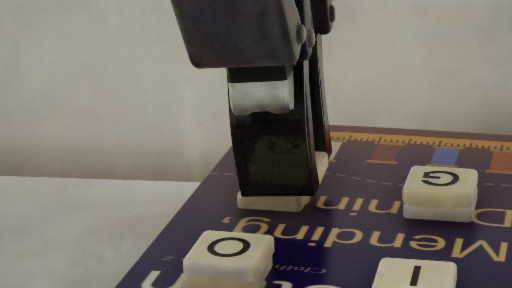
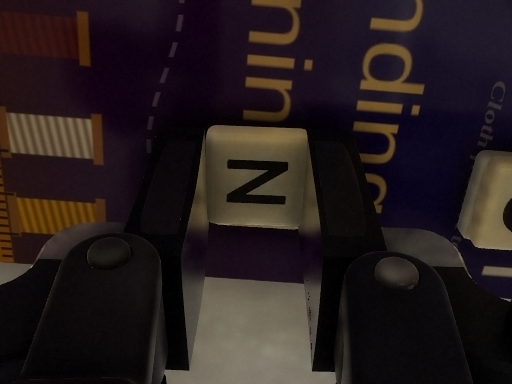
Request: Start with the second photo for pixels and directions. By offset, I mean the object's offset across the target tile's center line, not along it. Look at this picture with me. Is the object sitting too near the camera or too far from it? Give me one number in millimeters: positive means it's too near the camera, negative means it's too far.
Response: +4.7 mm
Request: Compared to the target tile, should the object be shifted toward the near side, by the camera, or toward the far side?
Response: Toward the far side, 4.7 mm.
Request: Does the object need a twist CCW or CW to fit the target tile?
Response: It needs a 1.9° twist CW.
